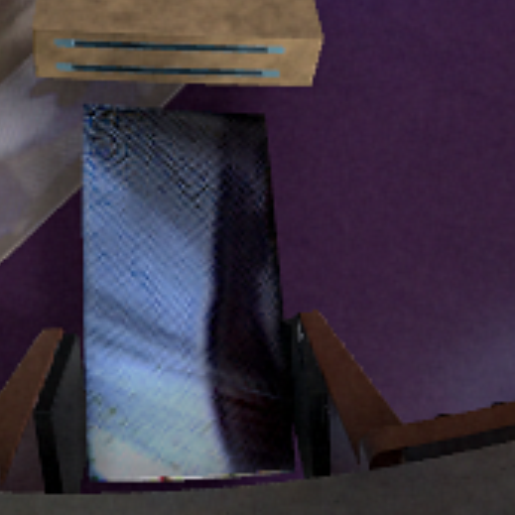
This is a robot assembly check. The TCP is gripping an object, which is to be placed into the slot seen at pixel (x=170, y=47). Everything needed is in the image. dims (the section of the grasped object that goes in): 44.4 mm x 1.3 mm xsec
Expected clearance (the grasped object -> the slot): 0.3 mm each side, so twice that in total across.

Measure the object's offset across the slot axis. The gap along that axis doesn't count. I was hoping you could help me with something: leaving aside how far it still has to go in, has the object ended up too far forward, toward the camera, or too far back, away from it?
back
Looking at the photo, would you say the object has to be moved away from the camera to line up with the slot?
No
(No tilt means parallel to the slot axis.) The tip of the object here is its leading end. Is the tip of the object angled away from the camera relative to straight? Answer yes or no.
no
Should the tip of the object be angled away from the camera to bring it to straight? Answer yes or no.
yes
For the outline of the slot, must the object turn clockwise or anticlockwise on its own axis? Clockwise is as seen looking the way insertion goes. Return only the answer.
Anticlockwise
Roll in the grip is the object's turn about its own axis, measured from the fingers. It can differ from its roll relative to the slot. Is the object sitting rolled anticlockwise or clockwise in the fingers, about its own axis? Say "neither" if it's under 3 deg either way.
Clockwise
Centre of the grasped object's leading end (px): (174, 108)
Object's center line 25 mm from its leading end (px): (179, 202)
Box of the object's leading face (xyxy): [82, 103, 264, 109]
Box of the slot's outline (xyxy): [71, 40, 267, 52]
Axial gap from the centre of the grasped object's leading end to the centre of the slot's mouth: 3 mm
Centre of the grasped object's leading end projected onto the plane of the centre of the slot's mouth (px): (174, 98)
